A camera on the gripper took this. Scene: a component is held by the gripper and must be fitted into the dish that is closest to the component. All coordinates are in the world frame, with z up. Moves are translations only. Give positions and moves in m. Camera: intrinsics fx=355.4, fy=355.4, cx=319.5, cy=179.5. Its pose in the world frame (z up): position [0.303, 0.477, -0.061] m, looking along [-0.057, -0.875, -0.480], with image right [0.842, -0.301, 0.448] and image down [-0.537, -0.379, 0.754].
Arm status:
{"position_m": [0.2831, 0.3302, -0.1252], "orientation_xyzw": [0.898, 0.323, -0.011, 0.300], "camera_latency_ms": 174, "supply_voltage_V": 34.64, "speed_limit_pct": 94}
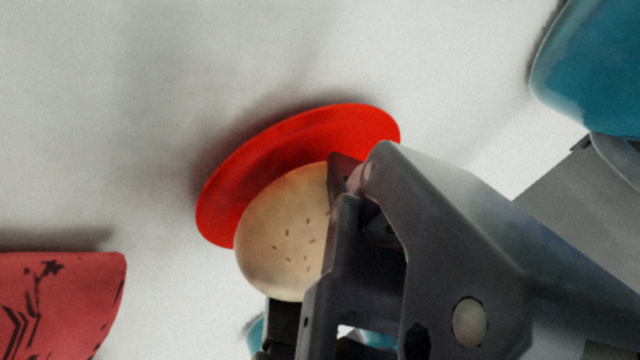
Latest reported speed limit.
94%

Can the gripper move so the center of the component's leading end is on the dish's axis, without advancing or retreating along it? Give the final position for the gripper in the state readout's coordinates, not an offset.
[0.2870, 0.3293, -0.1252]

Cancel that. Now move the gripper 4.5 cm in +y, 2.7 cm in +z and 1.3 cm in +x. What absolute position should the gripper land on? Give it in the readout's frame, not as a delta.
[0.2961, 0.3752, -0.0982]
